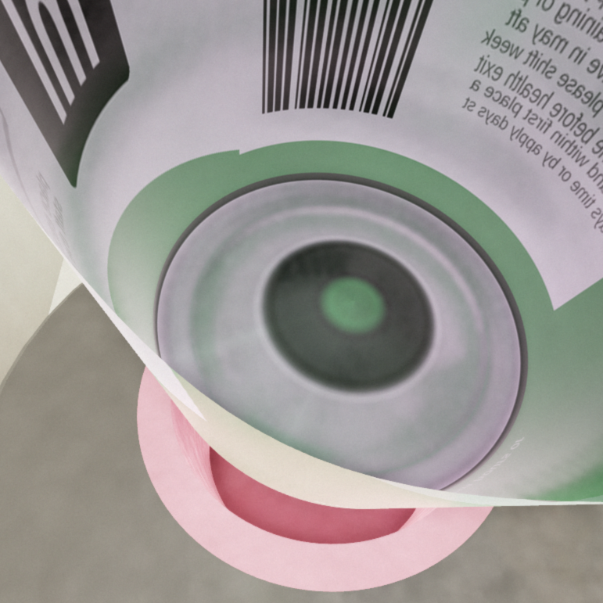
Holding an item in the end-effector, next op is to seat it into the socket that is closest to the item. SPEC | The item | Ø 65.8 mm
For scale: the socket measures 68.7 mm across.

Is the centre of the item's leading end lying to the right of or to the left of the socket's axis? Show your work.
Bottom at [348, 315], socket at [328, 371]
Gap along the axis ≈ 17.8 mm
Pushed straight in, it lands at [339, 366]
Its miss has a component of 10.5 px to the right
Scale that way ≈ 4.39 px/mm
Offset = 10.5 / 4.39 = 2.4 mm
So: right
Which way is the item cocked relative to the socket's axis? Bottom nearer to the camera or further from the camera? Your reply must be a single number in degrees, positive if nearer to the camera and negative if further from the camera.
-9
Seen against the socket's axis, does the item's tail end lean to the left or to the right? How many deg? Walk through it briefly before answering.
Bottom at [348, 315]
30 mm back along its center line: [413, 175]
If it were straight, that would be at [375, 145]
The difference has a component of 39.5 px to the right
At about 8.97 px/mm, that's 39.5 / 8.97 = 4.4 mm
Its tail end leans asin(4.4 / 30) = 8° that way, so its bottom points to the left
So: right, 8°
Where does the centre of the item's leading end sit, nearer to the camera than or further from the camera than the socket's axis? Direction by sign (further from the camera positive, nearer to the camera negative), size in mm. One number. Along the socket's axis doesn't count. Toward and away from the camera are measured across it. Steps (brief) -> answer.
Bottom at [348, 315], socket at [328, 371]
Gap along the axis ≈ 17.8 mm
Pushed straight in, it lands at [339, 366]
Its miss has a component of 6.5 px further from the camera
Scale that way ≈ 3.71 px/mm
Offset = 6.5 / 3.71 = 1.8 mm
So: 1.8
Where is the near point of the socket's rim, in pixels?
[302, 541]
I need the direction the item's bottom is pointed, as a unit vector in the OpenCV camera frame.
[-0.16, 0.41, 0.90]
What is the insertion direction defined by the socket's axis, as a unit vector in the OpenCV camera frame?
[-0.04, 0.57, 0.82]
